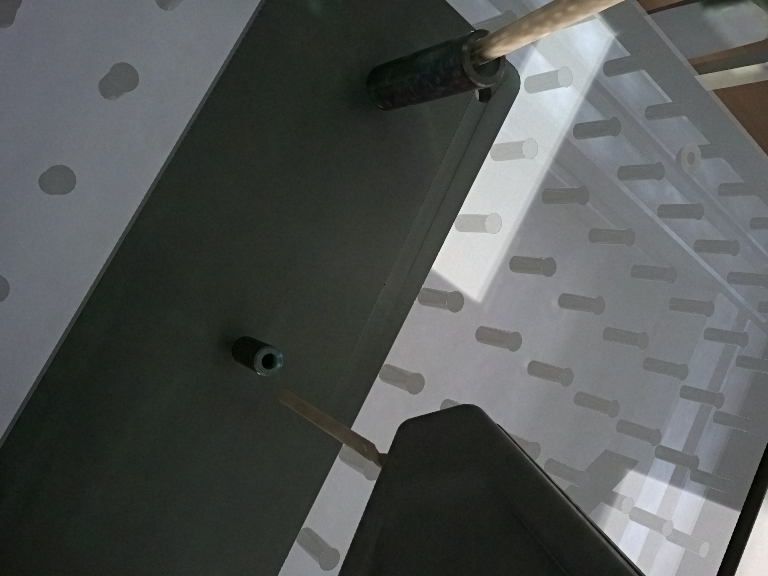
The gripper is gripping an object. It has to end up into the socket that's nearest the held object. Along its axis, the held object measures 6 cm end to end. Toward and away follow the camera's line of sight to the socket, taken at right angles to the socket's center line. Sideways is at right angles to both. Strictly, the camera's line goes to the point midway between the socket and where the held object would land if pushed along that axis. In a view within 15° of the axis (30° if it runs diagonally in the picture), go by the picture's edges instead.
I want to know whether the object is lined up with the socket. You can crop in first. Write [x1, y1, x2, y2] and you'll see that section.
[140, 290, 360, 510]
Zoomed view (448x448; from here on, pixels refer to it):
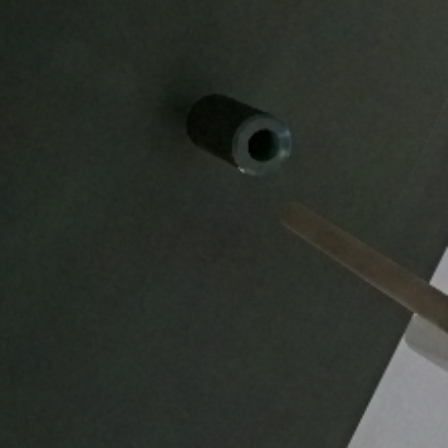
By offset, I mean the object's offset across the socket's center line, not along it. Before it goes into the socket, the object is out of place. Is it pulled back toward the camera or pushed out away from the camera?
Pulled back
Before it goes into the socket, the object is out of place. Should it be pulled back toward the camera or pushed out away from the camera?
Pushed out
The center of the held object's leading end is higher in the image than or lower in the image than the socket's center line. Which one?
Lower
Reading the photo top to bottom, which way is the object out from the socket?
Toward the bottom
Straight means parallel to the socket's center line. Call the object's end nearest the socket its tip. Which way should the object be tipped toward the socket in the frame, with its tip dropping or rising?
dropping
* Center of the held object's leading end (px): (291, 213)
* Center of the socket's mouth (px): (263, 145)
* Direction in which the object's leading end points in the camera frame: [-0.51, -0.12, 0.85]
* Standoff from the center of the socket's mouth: 23.3 mm
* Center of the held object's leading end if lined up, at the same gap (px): (362, 191)
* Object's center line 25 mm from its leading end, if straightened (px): (427, 288)
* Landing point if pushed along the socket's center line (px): (199, 163)
